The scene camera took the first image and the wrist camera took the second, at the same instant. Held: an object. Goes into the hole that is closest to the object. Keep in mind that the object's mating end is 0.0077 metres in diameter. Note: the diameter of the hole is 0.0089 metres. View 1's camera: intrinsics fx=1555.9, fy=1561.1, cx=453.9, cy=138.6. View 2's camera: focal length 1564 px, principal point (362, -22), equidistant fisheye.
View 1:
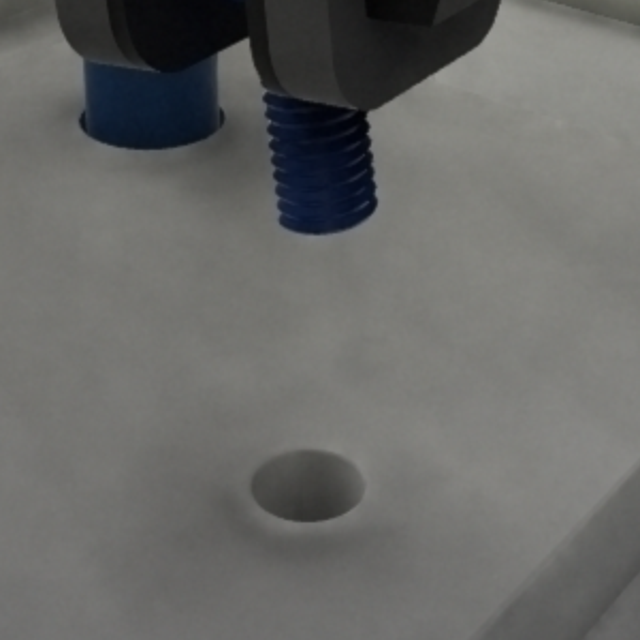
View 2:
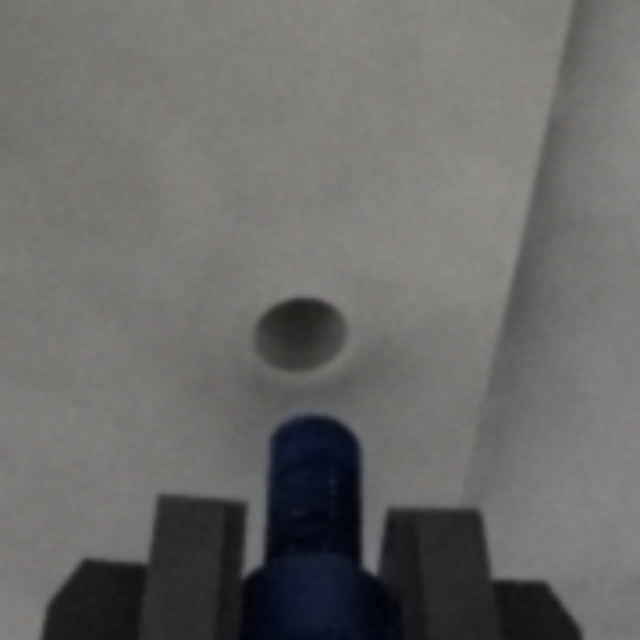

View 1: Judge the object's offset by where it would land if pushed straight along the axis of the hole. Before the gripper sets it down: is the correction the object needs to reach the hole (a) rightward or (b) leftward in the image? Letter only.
b
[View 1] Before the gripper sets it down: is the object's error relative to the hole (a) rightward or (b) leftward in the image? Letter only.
a
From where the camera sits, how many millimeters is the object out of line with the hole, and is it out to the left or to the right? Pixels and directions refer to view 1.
1.3 mm, to the right
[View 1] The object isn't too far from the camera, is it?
Yes, it is.
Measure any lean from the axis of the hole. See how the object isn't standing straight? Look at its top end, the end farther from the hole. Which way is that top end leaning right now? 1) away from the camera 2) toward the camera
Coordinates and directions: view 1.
1
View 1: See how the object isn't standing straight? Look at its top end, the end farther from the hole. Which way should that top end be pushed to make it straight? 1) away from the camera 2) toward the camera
2
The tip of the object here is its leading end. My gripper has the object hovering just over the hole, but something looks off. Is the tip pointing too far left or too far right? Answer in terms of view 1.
Too far right.
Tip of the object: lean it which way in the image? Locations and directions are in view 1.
Left
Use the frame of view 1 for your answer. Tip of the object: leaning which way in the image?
Right
